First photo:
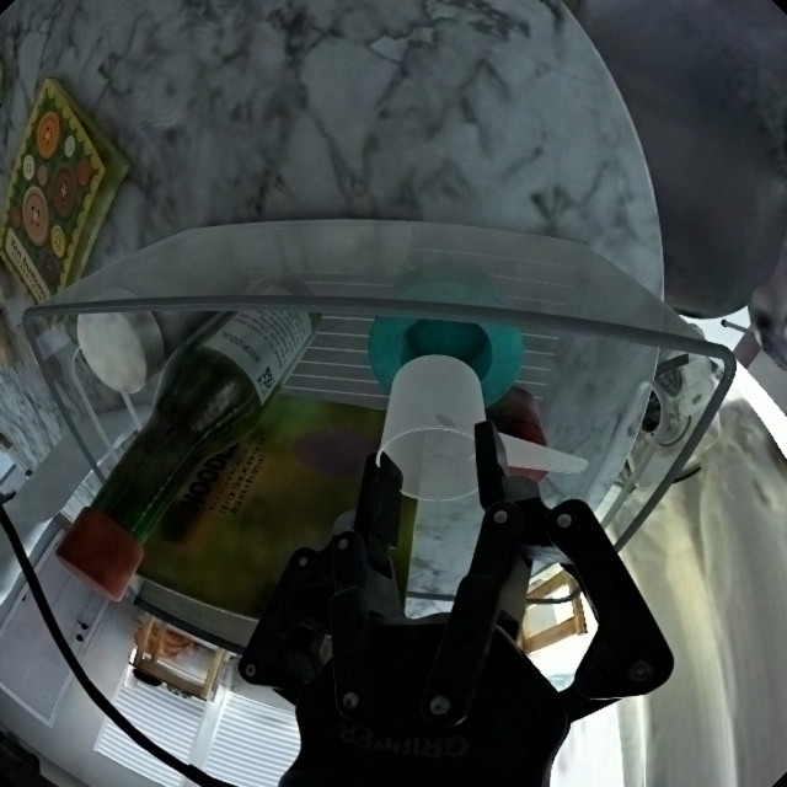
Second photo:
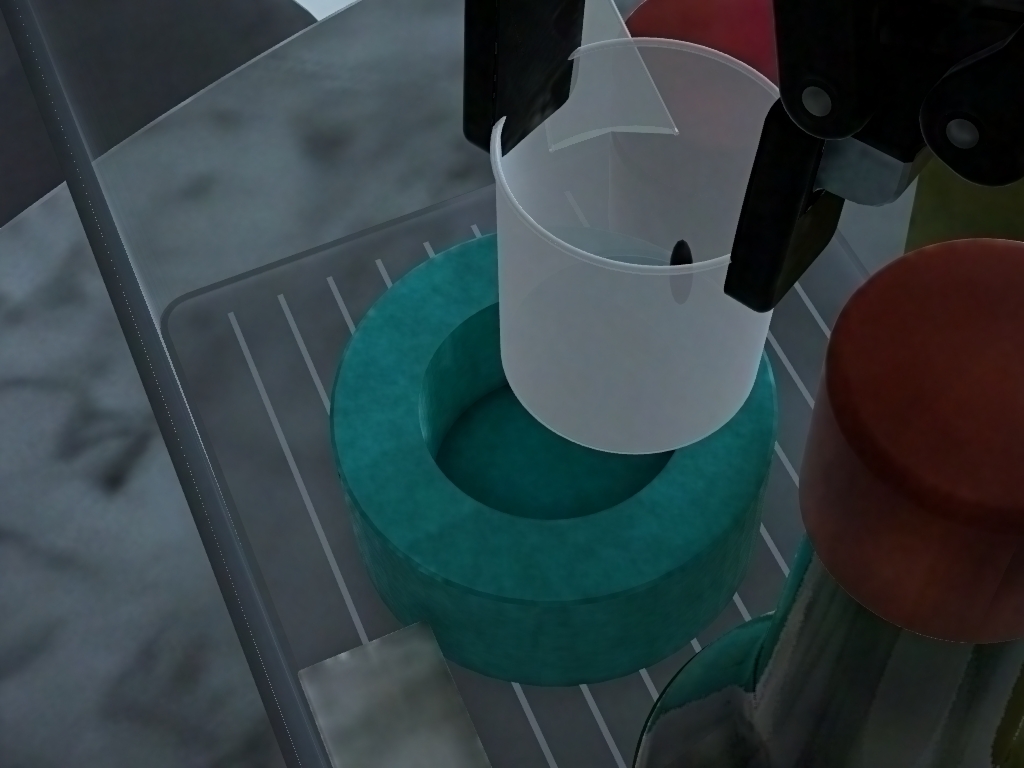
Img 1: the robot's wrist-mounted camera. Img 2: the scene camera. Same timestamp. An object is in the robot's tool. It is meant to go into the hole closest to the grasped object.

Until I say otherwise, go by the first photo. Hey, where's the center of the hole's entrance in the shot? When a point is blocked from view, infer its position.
(445, 356)
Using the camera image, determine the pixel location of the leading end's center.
(436, 390)
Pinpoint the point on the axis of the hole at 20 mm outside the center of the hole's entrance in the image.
(444, 378)
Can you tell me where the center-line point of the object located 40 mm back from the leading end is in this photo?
(434, 452)
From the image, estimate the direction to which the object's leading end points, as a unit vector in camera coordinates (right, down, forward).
[0.11, -0.64, 0.76]
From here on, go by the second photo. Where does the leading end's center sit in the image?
(629, 349)
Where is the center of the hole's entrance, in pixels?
(552, 400)
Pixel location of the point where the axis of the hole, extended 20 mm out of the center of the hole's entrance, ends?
(549, 336)
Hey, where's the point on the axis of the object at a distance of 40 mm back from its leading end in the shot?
(647, 189)
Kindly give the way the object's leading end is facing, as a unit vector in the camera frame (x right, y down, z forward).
[-0.01, 0.59, 0.81]
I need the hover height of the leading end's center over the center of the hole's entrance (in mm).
12 mm
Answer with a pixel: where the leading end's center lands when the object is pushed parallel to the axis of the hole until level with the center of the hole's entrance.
(628, 386)
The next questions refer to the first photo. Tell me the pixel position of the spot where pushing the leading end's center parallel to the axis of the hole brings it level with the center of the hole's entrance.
(437, 377)
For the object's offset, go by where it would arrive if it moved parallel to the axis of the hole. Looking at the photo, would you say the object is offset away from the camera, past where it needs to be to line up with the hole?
Yes
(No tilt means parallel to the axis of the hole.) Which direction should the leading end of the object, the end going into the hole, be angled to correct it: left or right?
right
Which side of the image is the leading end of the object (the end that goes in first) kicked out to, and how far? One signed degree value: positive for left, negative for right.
2°
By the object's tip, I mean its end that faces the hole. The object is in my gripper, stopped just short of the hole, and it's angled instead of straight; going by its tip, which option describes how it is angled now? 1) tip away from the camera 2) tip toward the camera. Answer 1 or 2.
2
